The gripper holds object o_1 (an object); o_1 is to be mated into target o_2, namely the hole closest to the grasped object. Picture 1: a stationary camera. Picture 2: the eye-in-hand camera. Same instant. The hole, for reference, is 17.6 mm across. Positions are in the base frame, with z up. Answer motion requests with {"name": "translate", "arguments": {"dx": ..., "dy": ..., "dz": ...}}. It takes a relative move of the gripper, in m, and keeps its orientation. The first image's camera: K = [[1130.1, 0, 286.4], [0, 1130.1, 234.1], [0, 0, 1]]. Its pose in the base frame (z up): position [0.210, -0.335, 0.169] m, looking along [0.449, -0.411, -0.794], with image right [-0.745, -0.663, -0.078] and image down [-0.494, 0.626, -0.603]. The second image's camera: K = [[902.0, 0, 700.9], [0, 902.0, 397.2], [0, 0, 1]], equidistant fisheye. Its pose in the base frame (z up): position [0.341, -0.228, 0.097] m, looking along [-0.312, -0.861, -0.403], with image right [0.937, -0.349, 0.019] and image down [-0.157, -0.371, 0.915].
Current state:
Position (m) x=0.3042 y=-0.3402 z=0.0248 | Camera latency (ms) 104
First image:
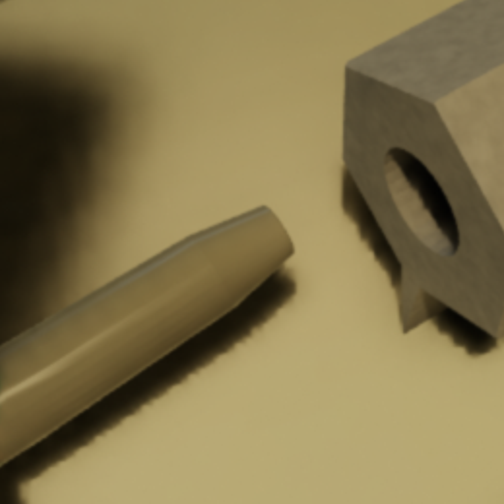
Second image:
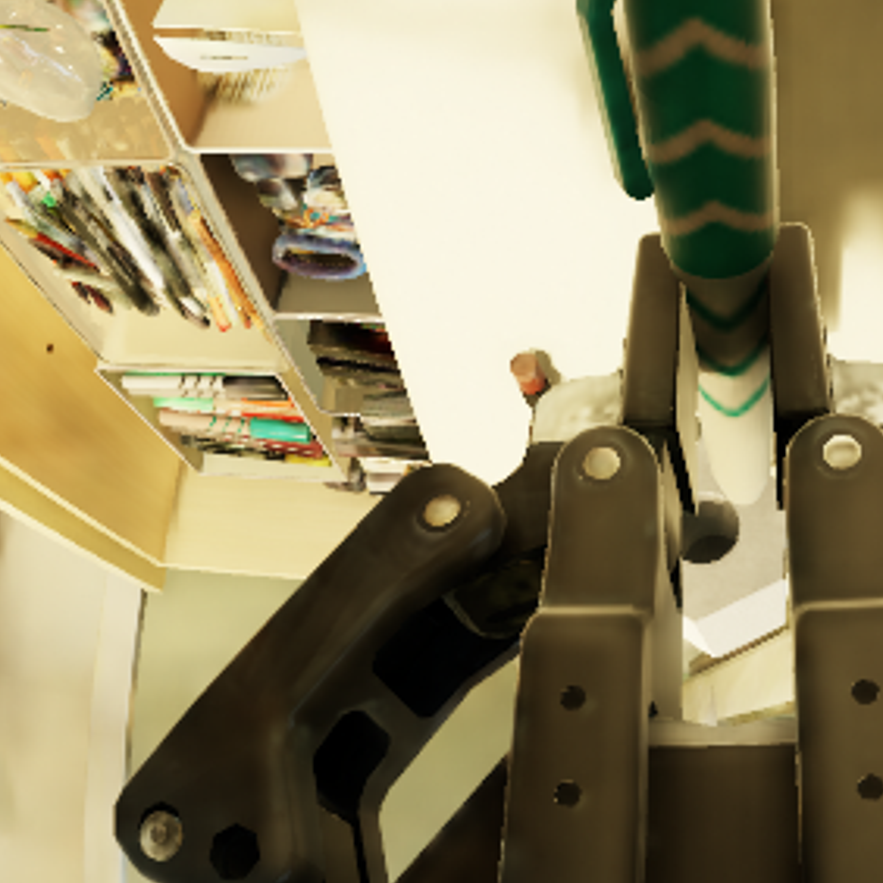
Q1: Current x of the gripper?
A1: 0.3042 m

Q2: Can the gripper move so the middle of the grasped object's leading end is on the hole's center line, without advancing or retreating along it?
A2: {"name": "translate", "arguments": {"dx": -0.0102, "dy": 0.0028, "dz": 0.0035}}
